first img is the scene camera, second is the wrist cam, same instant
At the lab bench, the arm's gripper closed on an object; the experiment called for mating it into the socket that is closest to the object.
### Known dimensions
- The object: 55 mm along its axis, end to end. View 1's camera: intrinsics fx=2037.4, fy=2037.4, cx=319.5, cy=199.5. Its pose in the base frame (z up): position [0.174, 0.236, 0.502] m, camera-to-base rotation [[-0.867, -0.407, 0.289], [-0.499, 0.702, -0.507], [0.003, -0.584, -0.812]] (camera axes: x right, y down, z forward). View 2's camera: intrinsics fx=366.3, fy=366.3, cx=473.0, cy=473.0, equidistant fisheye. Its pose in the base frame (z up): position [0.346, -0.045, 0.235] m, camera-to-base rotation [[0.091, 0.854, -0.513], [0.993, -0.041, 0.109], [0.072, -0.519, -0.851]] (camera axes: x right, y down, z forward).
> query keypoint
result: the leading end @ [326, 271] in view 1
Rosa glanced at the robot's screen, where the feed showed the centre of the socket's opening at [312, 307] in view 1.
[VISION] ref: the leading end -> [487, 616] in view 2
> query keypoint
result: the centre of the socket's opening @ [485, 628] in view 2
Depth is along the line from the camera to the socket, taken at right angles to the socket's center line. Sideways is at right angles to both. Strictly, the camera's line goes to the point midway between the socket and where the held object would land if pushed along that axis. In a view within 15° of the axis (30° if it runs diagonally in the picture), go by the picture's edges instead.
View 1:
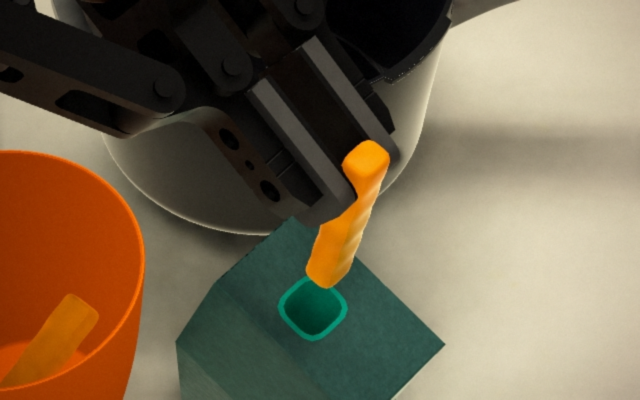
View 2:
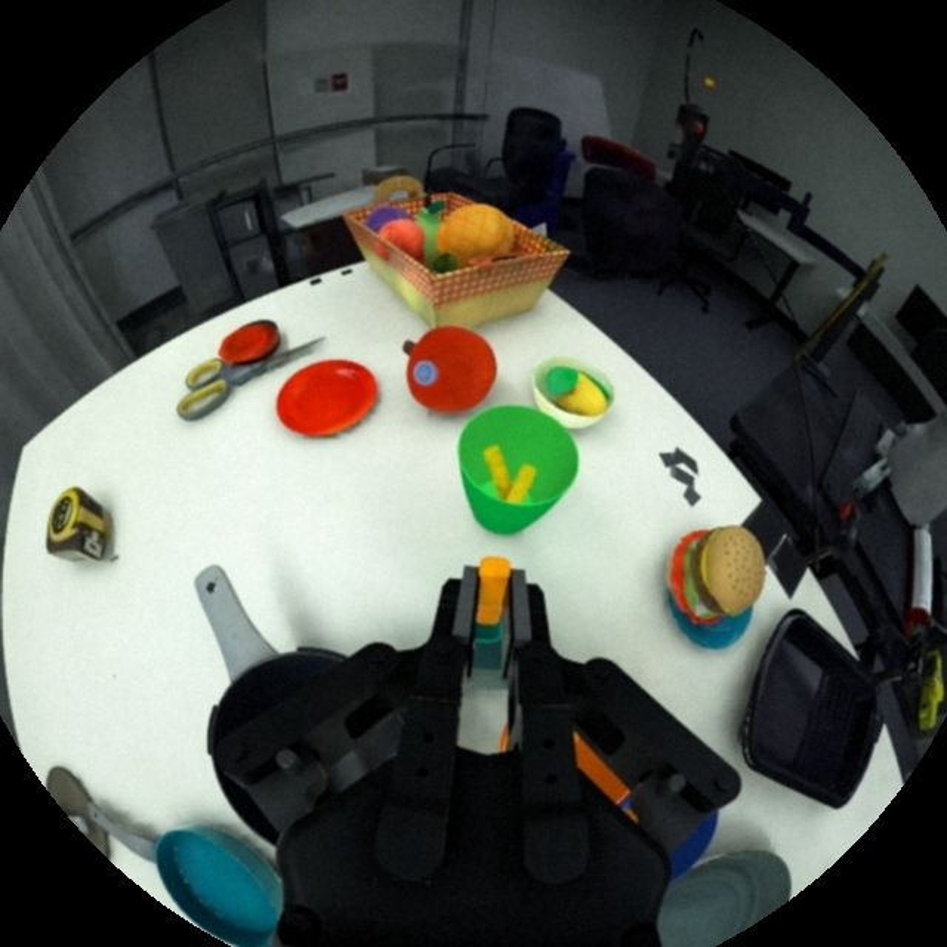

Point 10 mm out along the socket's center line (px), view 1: [325, 291]
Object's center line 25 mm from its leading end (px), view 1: [344, 222]
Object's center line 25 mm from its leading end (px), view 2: [490, 597]
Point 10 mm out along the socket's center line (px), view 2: [485, 620]
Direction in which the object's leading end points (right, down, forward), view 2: [-0.02, 0.66, 0.75]
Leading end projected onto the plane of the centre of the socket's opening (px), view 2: [487, 633]
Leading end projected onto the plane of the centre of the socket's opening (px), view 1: [302, 303]

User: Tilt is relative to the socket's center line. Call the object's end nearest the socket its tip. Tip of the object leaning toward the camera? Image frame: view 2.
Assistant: No

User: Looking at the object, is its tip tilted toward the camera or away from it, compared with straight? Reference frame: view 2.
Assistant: away

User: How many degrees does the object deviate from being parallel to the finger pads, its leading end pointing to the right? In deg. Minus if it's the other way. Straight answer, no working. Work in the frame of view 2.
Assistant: 0

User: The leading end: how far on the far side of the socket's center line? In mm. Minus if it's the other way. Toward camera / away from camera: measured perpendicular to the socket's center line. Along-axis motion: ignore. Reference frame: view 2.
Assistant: -3

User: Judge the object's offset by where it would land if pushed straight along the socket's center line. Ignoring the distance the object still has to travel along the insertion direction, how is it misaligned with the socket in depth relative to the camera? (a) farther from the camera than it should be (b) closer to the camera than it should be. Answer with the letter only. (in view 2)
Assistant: b

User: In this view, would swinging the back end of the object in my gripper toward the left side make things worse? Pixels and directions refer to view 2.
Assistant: No

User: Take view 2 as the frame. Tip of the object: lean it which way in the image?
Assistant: Right
